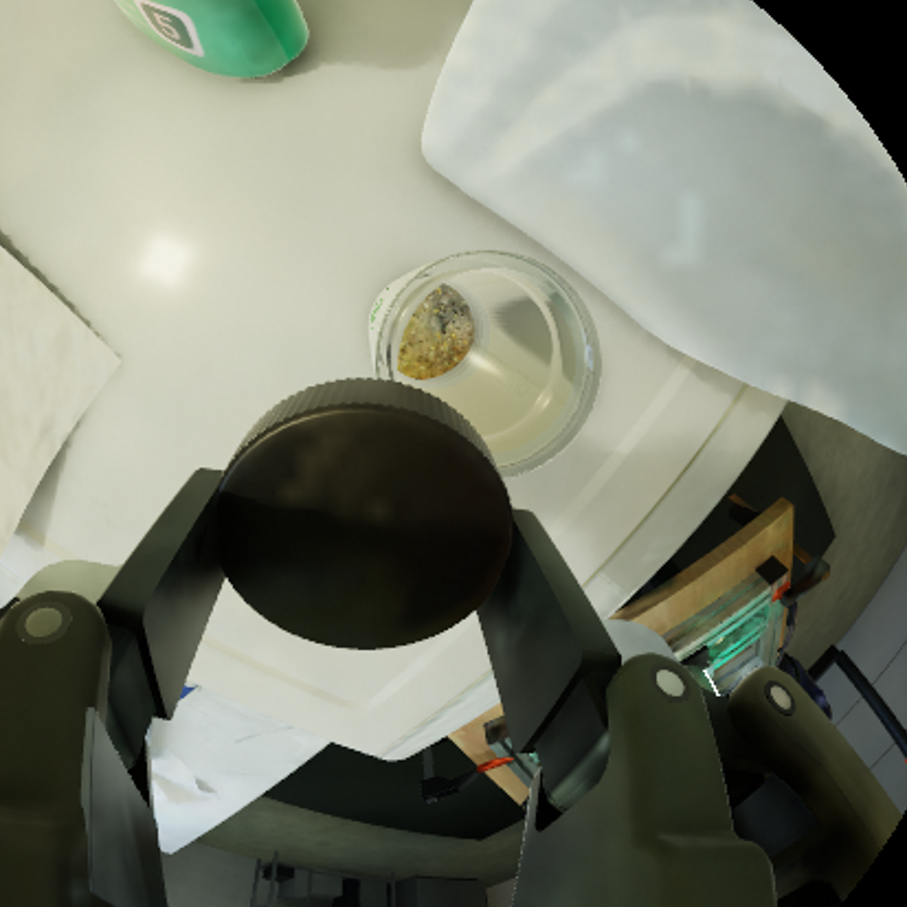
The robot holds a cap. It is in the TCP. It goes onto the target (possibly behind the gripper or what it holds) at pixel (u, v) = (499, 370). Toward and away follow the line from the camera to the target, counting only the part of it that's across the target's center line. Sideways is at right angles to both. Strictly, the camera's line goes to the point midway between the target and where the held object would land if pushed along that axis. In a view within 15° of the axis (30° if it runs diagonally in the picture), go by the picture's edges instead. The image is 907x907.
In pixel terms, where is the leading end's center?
[363, 510]
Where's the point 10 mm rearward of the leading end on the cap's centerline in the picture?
[361, 543]
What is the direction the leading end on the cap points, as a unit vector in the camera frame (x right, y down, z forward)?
[0.05, -0.52, 0.85]
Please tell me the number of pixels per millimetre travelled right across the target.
5.1
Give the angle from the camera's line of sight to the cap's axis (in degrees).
33°
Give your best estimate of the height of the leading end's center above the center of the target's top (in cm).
0.68 cm
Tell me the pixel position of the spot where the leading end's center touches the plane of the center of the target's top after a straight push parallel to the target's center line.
[363, 495]
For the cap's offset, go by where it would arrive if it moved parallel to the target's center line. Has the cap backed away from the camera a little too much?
Yes
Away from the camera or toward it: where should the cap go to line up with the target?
Toward it
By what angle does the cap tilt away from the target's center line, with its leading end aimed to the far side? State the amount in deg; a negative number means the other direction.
-4
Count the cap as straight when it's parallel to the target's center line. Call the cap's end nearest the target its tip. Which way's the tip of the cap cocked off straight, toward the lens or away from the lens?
Toward
